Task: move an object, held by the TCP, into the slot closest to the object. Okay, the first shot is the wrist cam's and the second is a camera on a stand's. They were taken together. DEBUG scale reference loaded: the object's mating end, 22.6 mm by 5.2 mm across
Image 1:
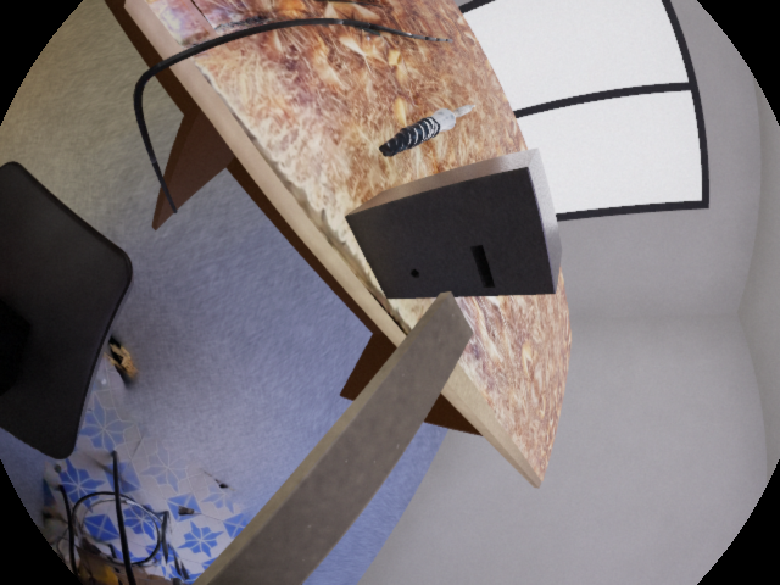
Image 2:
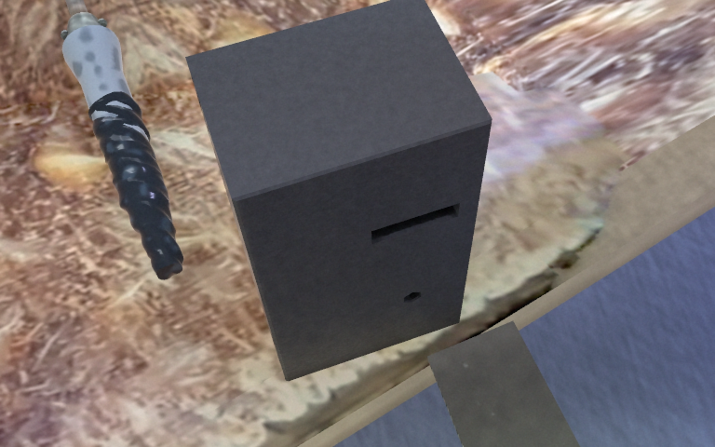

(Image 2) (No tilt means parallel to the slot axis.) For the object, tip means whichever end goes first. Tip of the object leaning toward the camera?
Yes
